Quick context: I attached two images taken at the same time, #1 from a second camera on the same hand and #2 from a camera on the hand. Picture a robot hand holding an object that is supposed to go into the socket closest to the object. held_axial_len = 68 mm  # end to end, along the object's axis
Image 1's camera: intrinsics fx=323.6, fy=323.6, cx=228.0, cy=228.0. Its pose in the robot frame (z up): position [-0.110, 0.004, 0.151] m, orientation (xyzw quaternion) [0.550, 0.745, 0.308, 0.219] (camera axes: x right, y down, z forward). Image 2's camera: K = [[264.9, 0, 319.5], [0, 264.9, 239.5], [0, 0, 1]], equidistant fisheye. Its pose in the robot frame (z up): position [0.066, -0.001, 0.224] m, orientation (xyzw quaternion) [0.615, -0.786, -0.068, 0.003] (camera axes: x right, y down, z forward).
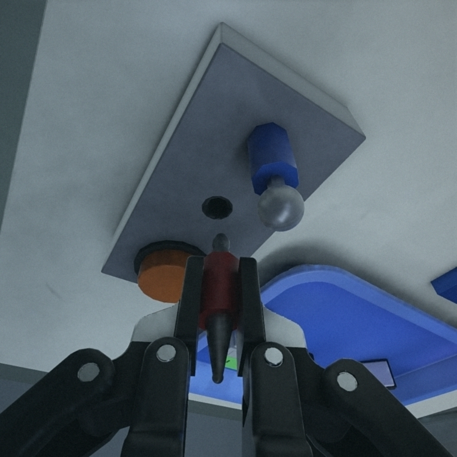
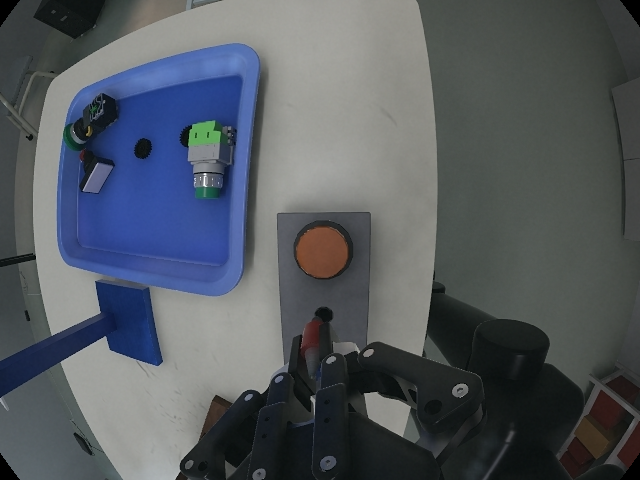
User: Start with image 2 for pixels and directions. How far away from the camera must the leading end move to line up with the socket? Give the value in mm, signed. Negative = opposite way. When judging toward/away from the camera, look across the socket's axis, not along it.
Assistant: 2

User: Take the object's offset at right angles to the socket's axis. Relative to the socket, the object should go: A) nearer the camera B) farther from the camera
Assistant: B

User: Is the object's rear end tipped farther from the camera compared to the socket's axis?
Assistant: Yes

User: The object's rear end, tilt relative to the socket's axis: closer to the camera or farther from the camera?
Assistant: Farther

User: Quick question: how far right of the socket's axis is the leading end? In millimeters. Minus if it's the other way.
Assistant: -5

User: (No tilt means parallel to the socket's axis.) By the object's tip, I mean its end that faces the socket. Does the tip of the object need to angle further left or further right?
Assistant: Further right

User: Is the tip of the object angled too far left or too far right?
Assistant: Too far left
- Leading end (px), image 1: (221, 236)
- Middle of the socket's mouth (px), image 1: (217, 208)
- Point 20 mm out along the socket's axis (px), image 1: (216, 237)
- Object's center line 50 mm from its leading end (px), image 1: (218, 331)
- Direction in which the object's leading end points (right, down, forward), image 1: [0.00, -0.64, 0.77]
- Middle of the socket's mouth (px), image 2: (323, 315)
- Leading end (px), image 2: (317, 319)
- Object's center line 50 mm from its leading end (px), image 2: (313, 358)
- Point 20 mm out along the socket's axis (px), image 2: (322, 325)
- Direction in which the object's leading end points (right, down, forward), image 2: [0.03, -0.17, 0.98]
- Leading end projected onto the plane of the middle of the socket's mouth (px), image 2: (318, 311)
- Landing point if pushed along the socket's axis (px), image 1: (221, 215)

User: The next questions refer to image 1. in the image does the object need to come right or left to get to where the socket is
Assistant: left

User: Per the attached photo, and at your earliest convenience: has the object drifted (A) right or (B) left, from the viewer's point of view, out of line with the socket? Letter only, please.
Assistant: A

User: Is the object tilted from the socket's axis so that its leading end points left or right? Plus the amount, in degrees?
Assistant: Right, 1 degree

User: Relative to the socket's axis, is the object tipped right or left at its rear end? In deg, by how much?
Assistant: Left, 1 degree
